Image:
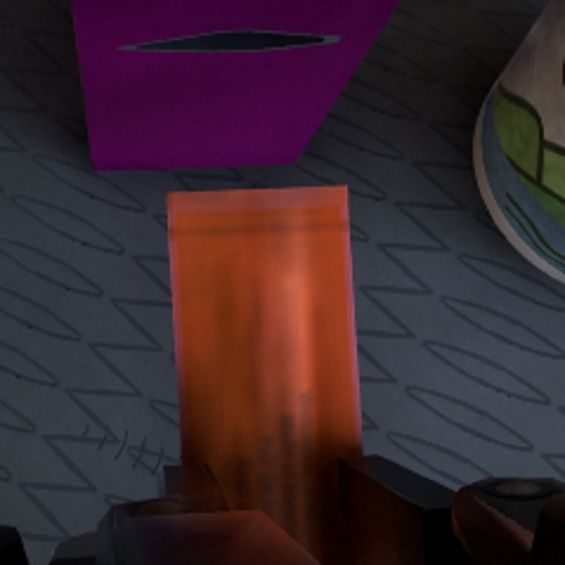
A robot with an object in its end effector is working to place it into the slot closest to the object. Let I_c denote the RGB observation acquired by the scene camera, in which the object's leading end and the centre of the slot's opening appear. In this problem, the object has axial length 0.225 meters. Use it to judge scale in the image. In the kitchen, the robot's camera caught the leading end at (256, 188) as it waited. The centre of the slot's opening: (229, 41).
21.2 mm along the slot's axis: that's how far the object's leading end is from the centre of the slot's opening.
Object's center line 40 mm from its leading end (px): (272, 470)
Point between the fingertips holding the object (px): (272, 538)
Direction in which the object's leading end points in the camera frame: [-0.05, -1.00, 0.06]
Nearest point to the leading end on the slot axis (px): (240, 181)
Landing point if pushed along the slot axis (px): (245, 52)
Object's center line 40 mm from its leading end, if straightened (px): (280, 480)

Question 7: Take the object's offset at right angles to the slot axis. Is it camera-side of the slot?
No.

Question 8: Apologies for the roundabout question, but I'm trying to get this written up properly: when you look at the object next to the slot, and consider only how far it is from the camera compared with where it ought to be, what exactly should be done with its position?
Move it closer to the camera

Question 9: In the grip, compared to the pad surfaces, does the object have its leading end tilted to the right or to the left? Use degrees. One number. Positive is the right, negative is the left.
0

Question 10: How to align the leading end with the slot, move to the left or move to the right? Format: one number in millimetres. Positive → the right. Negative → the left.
-2.3

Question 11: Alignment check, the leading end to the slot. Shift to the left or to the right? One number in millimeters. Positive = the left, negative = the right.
2.3

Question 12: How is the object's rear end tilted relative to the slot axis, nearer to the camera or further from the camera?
Further

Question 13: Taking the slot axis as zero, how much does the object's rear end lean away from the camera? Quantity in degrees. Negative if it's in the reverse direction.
11
